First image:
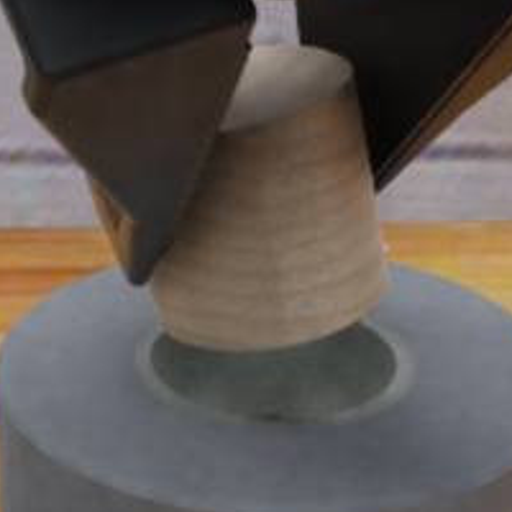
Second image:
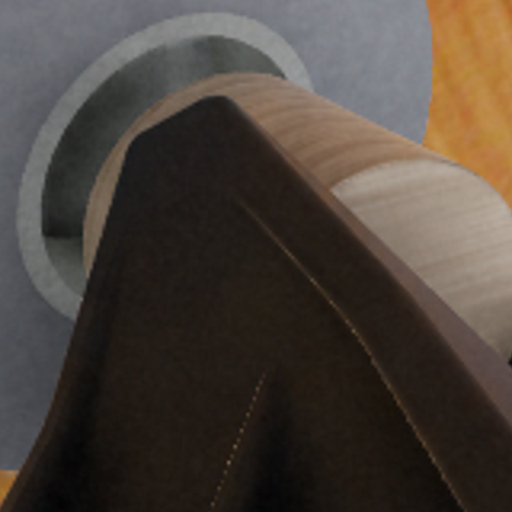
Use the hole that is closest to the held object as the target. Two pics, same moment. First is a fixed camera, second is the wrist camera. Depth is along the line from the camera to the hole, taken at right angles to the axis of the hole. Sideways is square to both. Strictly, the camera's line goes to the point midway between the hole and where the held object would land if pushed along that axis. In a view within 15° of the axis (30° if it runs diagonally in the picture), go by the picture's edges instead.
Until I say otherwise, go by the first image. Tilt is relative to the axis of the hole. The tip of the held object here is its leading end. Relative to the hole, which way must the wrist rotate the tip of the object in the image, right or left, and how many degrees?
Left, 10 degrees
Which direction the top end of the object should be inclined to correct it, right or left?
It should be inclined to the right.
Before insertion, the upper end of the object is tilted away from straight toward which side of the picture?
Left
